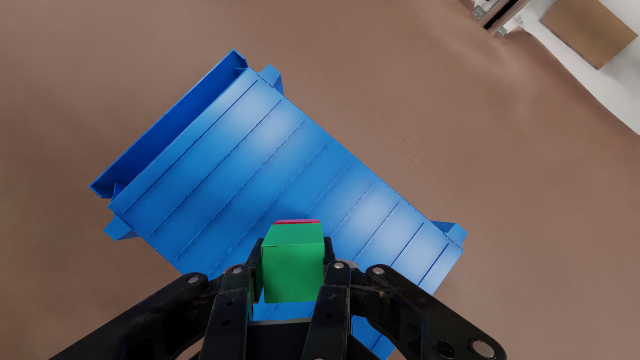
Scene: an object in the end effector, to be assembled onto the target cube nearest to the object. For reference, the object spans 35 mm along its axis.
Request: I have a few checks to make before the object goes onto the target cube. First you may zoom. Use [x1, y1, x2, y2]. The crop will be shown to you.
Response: [250, 200, 350, 300]
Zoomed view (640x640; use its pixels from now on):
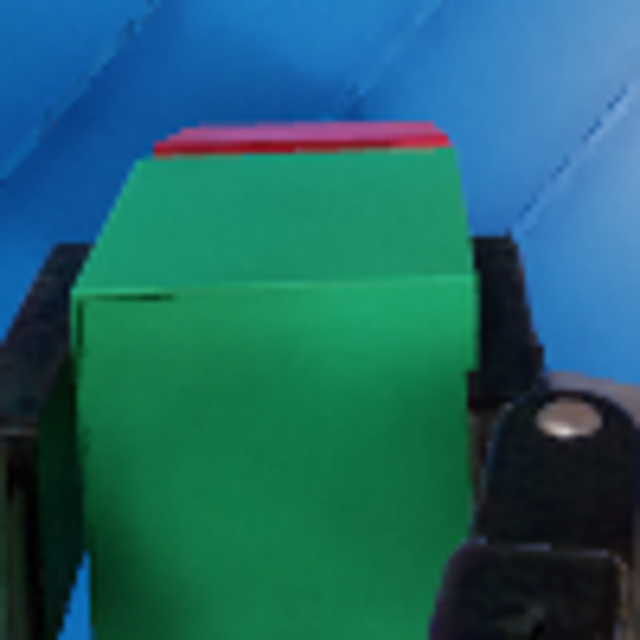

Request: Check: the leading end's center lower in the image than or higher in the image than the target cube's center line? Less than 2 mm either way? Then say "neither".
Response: neither

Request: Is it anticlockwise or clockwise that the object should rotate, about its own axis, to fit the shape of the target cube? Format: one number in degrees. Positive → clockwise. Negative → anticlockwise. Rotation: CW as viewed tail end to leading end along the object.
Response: +1

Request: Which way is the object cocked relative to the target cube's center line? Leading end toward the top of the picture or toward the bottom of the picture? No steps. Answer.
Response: Up

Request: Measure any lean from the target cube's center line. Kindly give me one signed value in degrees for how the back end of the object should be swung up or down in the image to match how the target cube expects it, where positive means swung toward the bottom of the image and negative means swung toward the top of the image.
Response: -15°

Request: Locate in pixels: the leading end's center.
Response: (303,302)

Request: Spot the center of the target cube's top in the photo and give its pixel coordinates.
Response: (304,292)

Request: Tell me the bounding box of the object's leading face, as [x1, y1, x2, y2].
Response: [137, 145, 462, 454]

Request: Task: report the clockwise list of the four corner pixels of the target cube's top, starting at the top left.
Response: (150,143), (451,134), (458,443), (150,457)

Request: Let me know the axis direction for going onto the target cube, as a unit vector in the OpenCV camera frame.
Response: [-0.07, 0.12, 0.99]

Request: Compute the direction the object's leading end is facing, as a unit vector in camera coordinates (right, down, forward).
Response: [-0.04, -0.14, 0.99]

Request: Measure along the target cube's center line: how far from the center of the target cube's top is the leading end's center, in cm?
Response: Unclear when looking along the axis: about 0 to 1.3 cm. A side view would settle it.

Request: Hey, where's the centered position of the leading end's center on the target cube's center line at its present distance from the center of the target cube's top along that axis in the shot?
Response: (302,302)

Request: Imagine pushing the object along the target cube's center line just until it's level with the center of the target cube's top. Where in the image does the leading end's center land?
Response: (304,291)
